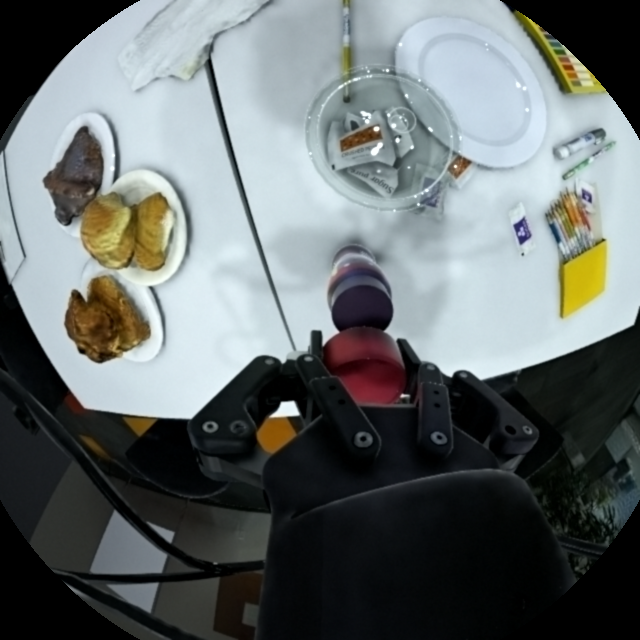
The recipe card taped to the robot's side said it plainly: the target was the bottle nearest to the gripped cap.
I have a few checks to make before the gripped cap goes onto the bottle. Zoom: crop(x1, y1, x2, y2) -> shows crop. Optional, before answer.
crop(270, 250, 450, 430)
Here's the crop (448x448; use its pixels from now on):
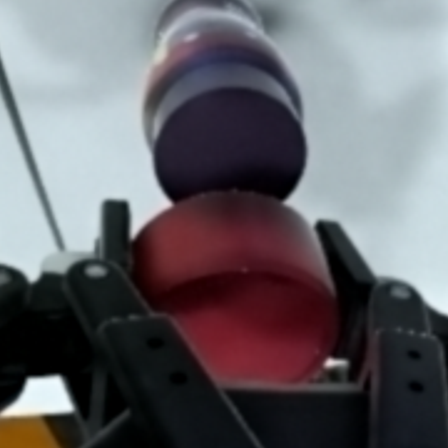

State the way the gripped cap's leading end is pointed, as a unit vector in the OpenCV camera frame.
[0.05, -0.55, 0.84]

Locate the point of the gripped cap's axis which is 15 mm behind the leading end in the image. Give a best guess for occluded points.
(226, 312)

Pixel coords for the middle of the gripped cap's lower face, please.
(222, 271)

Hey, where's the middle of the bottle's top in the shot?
(230, 159)

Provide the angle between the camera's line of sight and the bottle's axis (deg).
29

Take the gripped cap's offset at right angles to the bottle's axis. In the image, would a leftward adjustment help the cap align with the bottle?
No

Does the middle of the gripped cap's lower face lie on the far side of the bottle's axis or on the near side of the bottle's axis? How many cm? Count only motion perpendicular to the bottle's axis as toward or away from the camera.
2.15 cm to the far side

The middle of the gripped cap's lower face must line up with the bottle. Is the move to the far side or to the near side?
near side

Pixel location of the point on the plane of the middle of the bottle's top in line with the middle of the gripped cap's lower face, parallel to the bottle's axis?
(217, 228)
